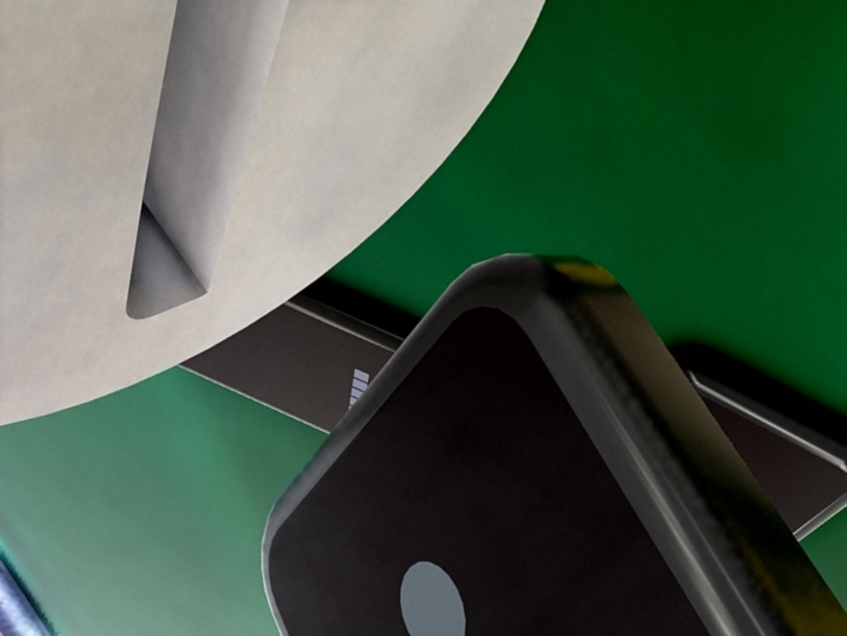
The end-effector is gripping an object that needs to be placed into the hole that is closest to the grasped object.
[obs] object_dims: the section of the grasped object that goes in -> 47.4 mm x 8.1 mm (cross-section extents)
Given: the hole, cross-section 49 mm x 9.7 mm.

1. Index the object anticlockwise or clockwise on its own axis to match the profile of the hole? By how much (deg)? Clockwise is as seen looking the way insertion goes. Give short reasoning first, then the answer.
Across its leading end, its midline runs from (342, 399) to (410, 390)
Matched to the hole, that would run from (338, 405) to (414, 384)
So it's rolled about 14° clockwise
Final answer: 14° anticlockwise
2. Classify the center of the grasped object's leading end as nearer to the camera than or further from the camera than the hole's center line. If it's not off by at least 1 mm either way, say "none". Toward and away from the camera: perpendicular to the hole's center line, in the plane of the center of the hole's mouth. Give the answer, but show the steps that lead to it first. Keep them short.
Leading end at (377, 395), hole at (202, 143)
Gap along the axis ≈ 22.4 mm
Pushed straight in, it lands at (235, 202)
Its miss has a component of 66.0 px further from the camera
Scale that way ≈ 5.98 px/mm
Offset = 66.0 / 5.98 = 11.0 mm
Final answer: further
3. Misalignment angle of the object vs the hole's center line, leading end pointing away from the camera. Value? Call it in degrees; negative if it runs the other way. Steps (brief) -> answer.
If it were straight, the object would be seen about 75° from end-on
It's seen about 67° from end-on
Its back end leans 75 - 67 = 8° nearer to the camera, so its leading end points further from the camera
Final answer: 8
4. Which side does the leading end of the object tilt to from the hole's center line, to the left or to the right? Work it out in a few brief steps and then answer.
Leading end at (377, 395)
10 mm back along its center line: (430, 497)
If it were straight, that would be at (448, 490)
The difference has a component of 18.2 px to the left
At about 12.46 px/mm, that's 18.2 / 12.46 = 1.5 mm
Its back end leans asin(1.5 / 10) = 9° that way, so its leading end points to the right
Final answer: right
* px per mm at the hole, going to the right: 12.5
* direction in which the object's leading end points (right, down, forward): [-0.44, -0.79, 0.43]
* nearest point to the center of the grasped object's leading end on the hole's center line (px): (362, 359)
